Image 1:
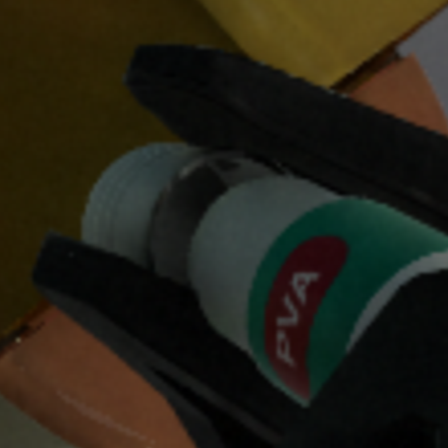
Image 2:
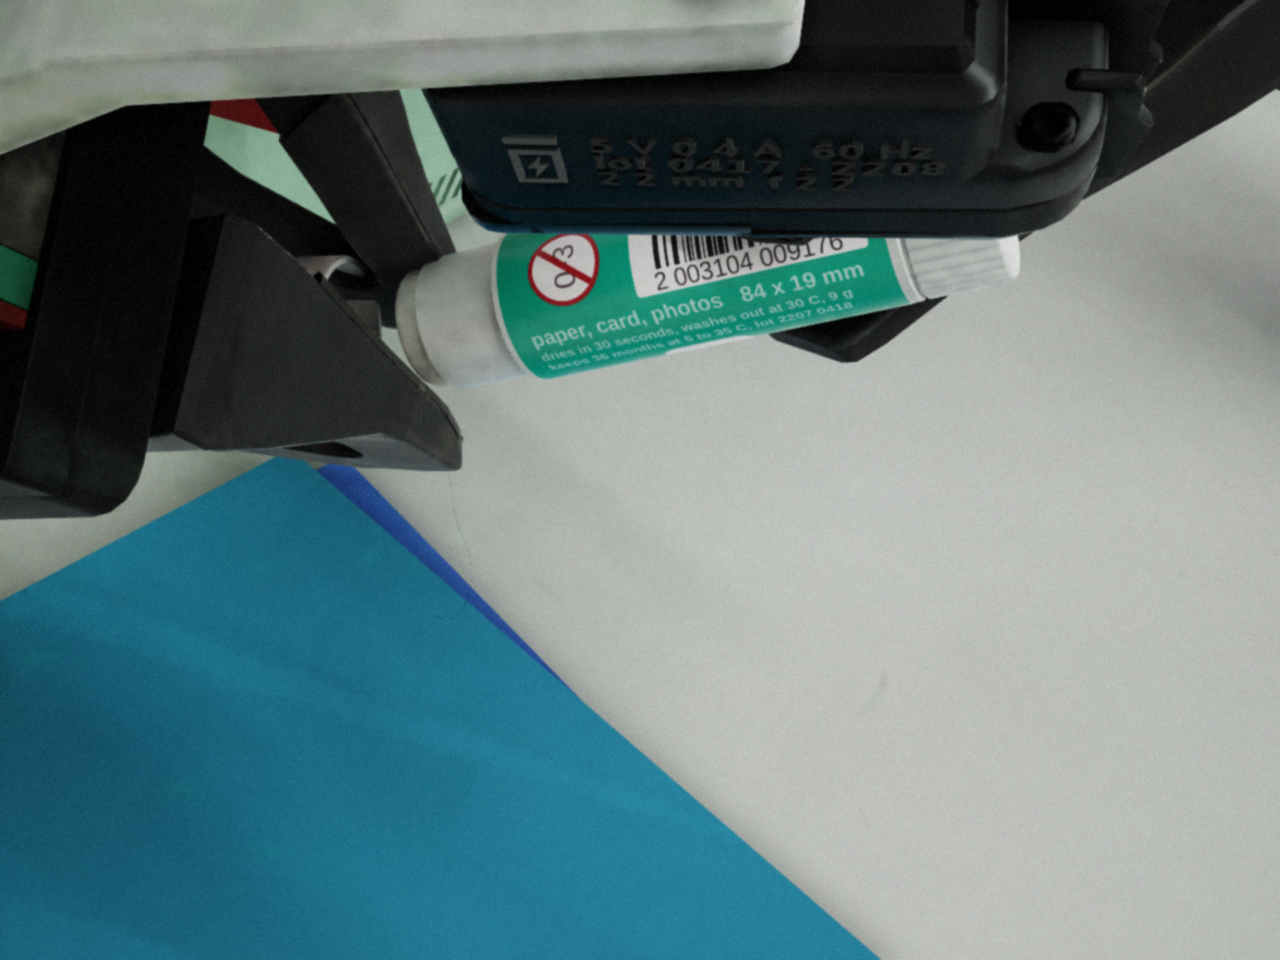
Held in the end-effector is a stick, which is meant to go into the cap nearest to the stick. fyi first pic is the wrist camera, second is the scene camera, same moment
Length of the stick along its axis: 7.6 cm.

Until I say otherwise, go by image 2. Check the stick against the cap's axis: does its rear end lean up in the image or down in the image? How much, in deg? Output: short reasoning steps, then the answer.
Leading end at x=425, y=329
50 mm back along its center line: x=785, y=246
If it were straight, that would be at x=802, y=328
The difference has a component of 81.5 px up in the image
At about 8.36 px/mm, that's 81.5 / 8.36 = 9.7 mm
Its rear end leans asin(9.7 / 50) = 11° that way, so its leading end points down in the image
Answer: up, 11 deg
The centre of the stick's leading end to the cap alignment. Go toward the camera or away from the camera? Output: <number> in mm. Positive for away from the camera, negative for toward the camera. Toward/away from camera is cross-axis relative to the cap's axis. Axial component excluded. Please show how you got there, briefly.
Image 2: leading end at x=425, y=329, cap at x=350, y=330
Image 1: leading end at x=255, y=251, cap at x=231, y=243
Let g be the gap along the axis, d the offset away from image 2's camera, and s the offset downward in image 2
s ≈ -0.2 mm
In image 2 it looks 9.7 mm out along the axis: 0.89 g + 0.45 d = 9.7
In image 1 it looks 2.5 mm out along the axis: 0.4 g - 0.91 d - 0.09 s = 2.5
Solving: g = 10.0 mm, d = 1.7 mm
Answer: -1.7
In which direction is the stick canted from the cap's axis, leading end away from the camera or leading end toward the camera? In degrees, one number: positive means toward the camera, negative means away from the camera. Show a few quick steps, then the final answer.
If it were straight, the stick would be seen about 66° from end-on
It's seen about 61° from end-on
Its rear end leans 66 - 61 = 5° toward the camera, so its leading end points away from the camera
Answer: -5
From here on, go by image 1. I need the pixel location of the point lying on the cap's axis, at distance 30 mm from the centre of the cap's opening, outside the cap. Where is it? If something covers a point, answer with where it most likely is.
x=363, y=268
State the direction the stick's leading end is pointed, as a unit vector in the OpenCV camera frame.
[-0.51, -0.25, 0.82]
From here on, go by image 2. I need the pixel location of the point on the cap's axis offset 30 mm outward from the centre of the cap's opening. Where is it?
x=565, y=330
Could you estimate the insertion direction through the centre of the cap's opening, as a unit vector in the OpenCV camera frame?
[-0.96, -0.03, 0.26]
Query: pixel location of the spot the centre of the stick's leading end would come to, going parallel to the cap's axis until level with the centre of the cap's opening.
x=355, y=329
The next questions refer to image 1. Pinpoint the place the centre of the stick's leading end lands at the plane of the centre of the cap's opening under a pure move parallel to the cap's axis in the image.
x=216, y=243
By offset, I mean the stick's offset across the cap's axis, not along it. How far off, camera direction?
1.7 mm too close to the camera.
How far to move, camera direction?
1.7 mm away from the camera.
